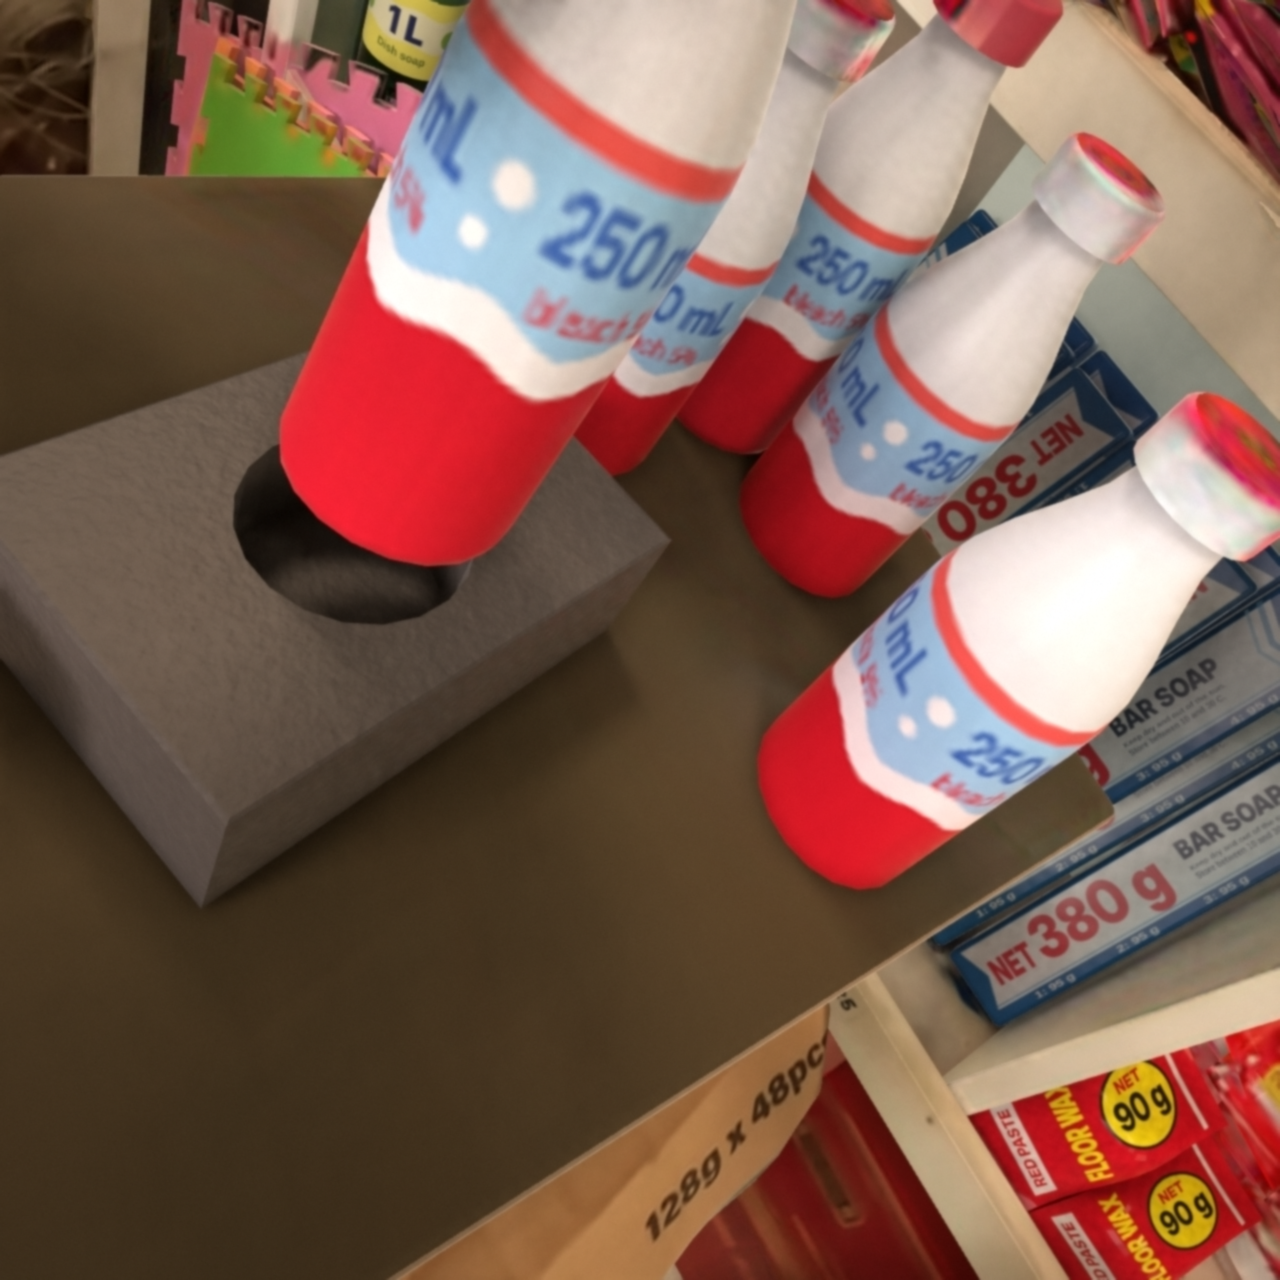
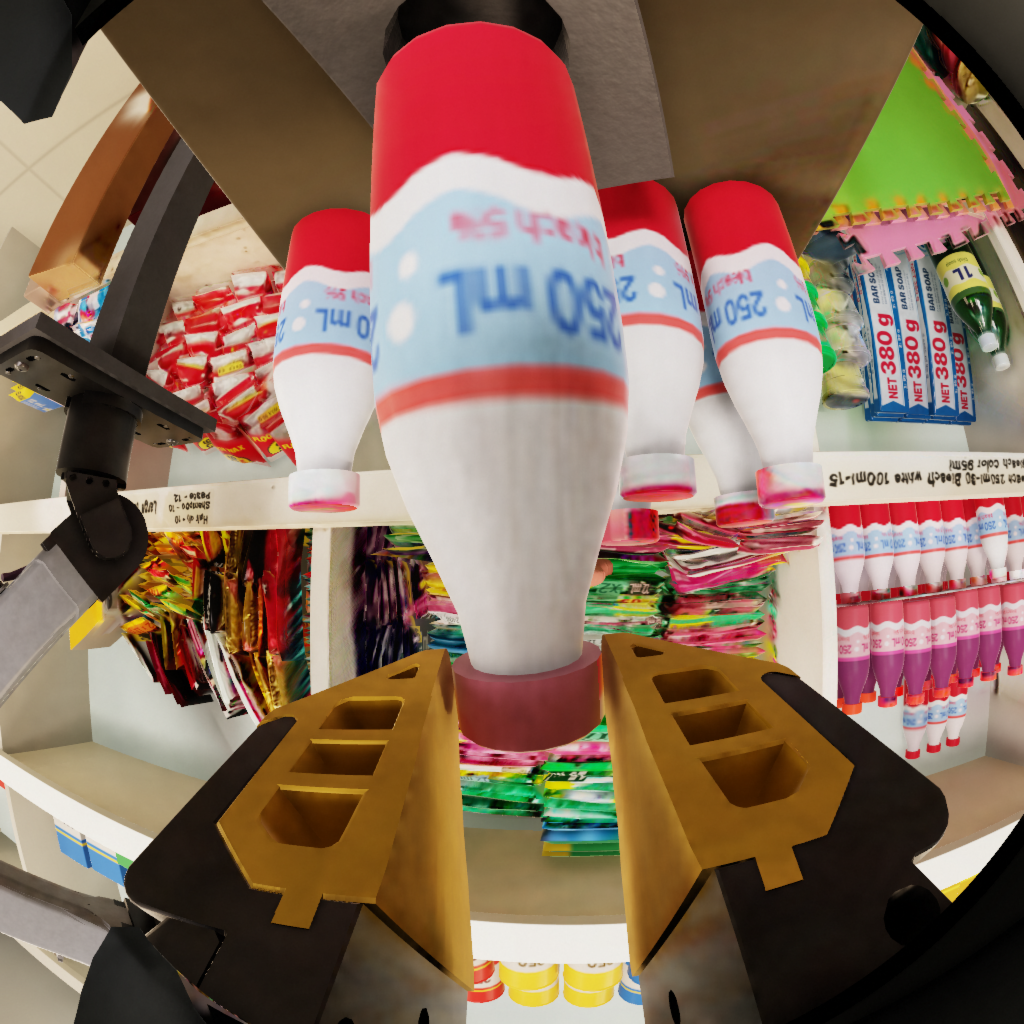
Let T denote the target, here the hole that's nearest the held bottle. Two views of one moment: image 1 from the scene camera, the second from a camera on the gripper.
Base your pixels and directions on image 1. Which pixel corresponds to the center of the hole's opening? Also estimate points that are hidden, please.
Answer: [360, 523]
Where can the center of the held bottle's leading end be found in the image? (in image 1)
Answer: [394, 482]
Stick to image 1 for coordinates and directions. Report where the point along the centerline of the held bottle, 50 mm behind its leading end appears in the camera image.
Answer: [513, 266]
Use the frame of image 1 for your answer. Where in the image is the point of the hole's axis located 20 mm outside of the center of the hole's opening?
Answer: [383, 456]
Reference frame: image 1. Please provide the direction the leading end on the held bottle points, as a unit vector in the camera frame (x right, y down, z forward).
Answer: [-0.52, 0.61, 0.60]
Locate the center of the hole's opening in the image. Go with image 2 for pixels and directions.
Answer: [476, 54]
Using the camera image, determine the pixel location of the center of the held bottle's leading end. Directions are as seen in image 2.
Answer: [474, 88]
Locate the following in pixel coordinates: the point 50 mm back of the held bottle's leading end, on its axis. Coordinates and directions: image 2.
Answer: [489, 254]
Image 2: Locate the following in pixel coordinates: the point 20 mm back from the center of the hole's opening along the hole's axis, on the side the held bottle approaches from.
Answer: [473, 90]
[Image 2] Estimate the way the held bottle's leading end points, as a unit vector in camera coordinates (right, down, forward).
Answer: [-0.09, -1.00, 0.01]
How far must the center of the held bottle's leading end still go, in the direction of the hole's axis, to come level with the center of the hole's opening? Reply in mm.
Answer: 12.7 mm
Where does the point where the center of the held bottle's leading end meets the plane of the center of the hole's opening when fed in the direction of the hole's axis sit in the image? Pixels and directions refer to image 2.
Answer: [476, 66]
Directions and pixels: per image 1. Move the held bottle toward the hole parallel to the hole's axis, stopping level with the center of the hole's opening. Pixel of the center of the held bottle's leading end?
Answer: [379, 522]
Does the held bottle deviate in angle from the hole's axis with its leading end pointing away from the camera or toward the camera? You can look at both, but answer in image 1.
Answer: toward
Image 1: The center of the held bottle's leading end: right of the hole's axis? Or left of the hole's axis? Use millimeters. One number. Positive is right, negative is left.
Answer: 3.4
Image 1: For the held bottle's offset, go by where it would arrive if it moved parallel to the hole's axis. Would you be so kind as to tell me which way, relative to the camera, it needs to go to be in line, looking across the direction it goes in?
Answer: Toward the camera
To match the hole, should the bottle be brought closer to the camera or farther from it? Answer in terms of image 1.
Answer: Closer
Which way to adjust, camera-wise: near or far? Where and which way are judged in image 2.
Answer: Near.
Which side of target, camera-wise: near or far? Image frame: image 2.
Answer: Far.
